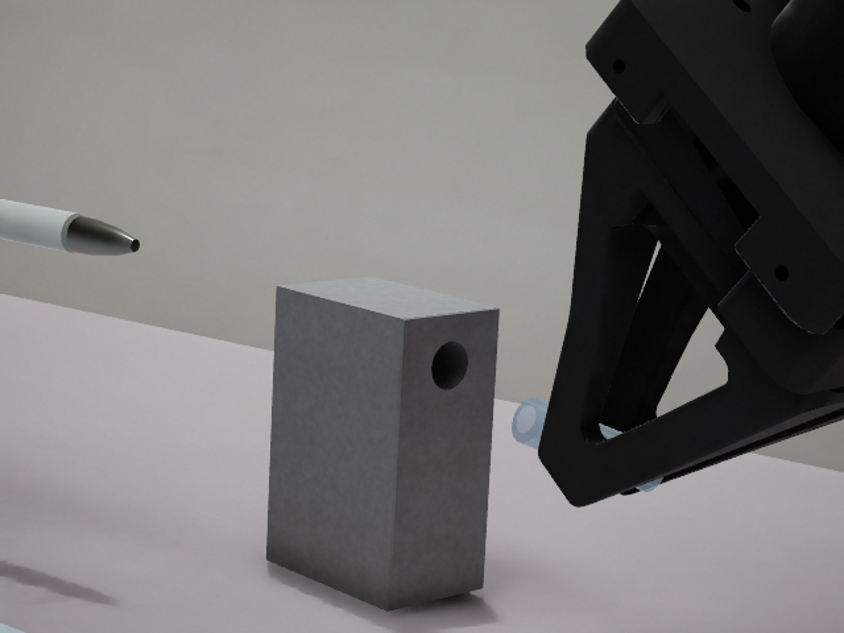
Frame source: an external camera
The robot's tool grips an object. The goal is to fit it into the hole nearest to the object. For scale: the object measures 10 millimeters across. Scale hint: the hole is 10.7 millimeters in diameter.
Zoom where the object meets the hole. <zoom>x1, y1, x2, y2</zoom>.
<zoom>400, 280, 590, 470</zoom>
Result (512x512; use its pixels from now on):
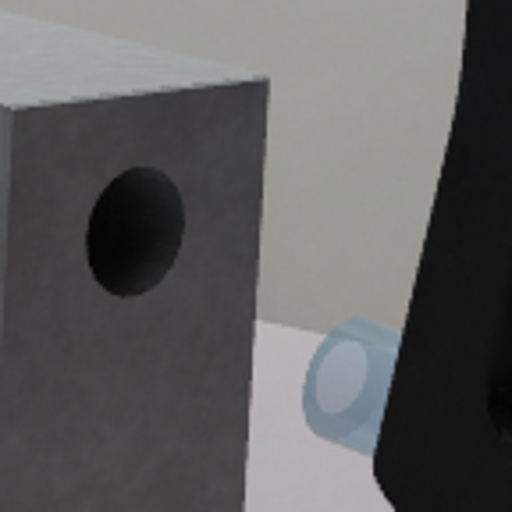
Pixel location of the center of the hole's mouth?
(135, 232)
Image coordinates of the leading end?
(341, 376)
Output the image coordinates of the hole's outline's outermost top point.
(154, 167)
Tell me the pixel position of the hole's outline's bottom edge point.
(117, 296)
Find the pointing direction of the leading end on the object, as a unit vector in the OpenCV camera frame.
[-0.71, -0.26, 0.66]
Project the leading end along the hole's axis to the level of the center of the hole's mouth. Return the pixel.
(130, 314)
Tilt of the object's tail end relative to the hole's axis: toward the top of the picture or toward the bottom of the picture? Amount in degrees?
4.2° down
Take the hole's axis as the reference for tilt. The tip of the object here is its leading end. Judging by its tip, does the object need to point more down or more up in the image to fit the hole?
down
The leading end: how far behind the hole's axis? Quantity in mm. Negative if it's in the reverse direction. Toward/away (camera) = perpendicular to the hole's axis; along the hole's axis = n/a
2.0
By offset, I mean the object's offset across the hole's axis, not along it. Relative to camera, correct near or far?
Near
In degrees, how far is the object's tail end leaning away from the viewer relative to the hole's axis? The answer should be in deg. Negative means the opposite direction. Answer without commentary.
5.6
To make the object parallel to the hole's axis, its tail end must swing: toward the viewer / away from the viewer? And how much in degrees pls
5.6° toward
